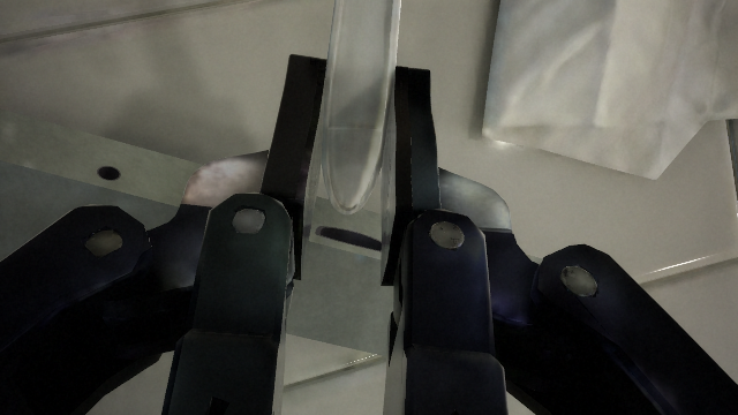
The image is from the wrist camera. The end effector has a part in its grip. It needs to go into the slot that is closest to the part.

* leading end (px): (346, 212)
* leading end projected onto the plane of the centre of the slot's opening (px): (335, 238)
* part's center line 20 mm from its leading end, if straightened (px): (379, 139)
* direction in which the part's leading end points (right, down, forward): [-0.10, 0.75, 0.65]
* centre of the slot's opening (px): (351, 237)

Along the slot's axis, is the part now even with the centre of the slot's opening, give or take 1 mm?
no

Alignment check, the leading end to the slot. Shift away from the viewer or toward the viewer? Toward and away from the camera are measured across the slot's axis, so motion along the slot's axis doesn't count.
away

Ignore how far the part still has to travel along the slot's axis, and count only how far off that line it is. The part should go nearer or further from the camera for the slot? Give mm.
Further, 2.7 mm.

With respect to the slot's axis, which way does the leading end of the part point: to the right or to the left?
right
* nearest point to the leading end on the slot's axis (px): (363, 211)

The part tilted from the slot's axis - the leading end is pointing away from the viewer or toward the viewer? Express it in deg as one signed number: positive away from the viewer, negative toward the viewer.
5
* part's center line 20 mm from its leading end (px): (354, 136)
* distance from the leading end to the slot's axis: 4.3 mm
